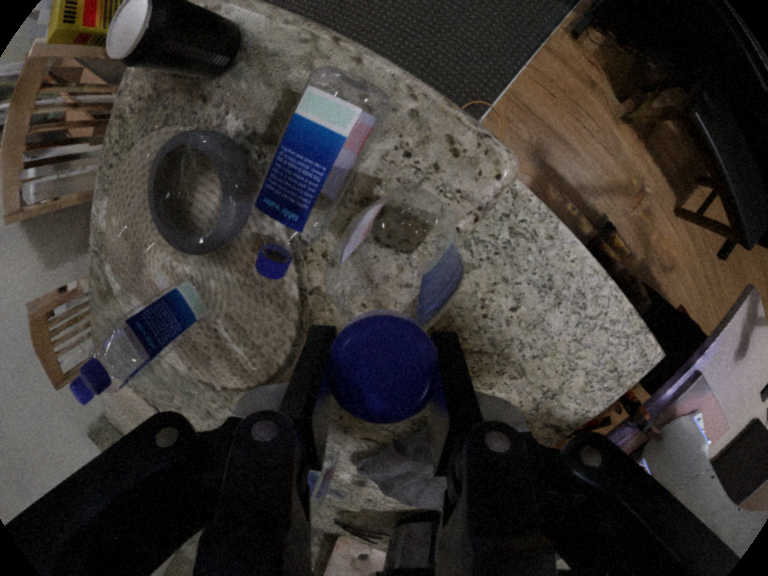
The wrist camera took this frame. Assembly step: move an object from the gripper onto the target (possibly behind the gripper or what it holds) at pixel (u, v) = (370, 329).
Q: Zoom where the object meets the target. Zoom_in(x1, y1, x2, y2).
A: zoom_in(320, 260, 530, 470)
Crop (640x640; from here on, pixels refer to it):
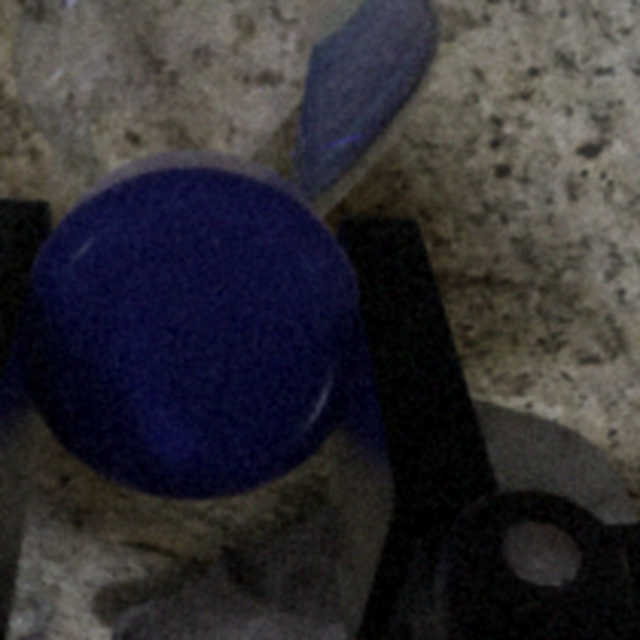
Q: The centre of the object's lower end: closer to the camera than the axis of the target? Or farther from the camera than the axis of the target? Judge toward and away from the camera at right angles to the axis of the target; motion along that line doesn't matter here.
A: farther
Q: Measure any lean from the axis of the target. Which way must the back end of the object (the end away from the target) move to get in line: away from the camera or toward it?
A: Away from the camera
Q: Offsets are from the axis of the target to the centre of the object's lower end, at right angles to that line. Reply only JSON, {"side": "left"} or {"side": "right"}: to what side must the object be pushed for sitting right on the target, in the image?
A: {"side": "left"}
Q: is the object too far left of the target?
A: no
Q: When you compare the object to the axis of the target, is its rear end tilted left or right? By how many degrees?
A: 2° right
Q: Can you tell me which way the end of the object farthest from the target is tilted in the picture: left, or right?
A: Right
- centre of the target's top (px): (153, 210)
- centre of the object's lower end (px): (193, 298)
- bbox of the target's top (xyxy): [47, 109, 265, 299]
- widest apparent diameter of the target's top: 225 px
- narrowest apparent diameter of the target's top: 185 px
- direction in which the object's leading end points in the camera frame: [0.00, -0.01, 1.00]
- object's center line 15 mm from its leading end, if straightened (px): (163, 395)
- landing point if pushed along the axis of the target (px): (211, 238)
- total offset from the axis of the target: 7.2 mm
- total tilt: 26°
